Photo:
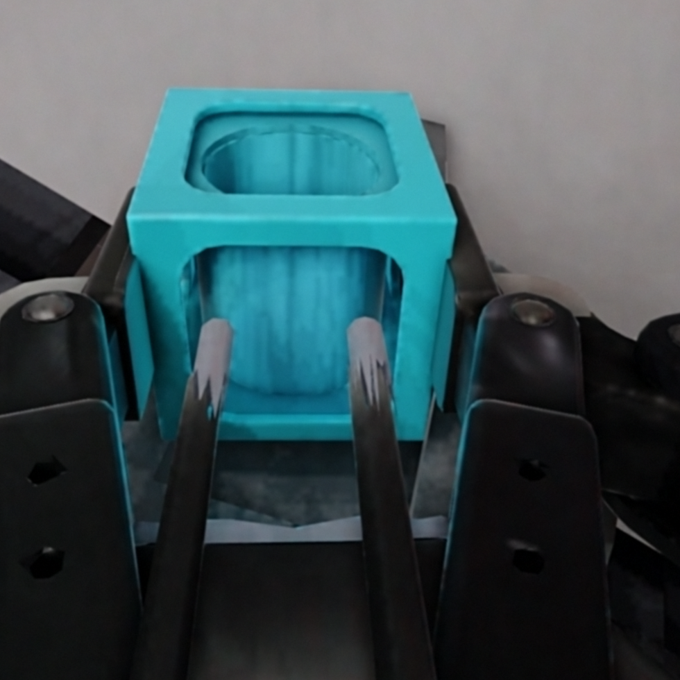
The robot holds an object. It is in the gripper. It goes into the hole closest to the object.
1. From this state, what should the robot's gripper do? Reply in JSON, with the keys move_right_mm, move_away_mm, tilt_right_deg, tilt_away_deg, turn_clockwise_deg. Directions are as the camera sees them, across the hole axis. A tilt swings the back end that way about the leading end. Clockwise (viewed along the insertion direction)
{"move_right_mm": 3.6, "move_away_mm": -7.4, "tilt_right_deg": 0, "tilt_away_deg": -12, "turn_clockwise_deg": 18}
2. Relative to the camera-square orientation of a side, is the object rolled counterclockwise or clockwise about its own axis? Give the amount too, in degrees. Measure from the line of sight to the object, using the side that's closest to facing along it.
1° counterclockwise
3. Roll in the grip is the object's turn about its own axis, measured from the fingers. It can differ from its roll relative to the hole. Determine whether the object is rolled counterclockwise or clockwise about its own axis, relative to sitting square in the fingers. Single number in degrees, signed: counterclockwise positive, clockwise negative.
1
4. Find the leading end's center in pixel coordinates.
[292, 352]
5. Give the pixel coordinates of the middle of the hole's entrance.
[310, 406]
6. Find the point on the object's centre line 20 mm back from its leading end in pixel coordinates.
[291, 269]
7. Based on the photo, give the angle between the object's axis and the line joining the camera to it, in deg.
48
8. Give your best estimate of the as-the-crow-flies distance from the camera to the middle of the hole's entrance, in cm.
14.7 cm
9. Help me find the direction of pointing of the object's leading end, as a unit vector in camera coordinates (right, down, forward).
[-0.03, 0.82, 0.58]
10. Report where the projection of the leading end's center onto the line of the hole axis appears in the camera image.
[310, 384]
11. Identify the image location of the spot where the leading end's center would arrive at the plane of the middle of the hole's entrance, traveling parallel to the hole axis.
[292, 375]
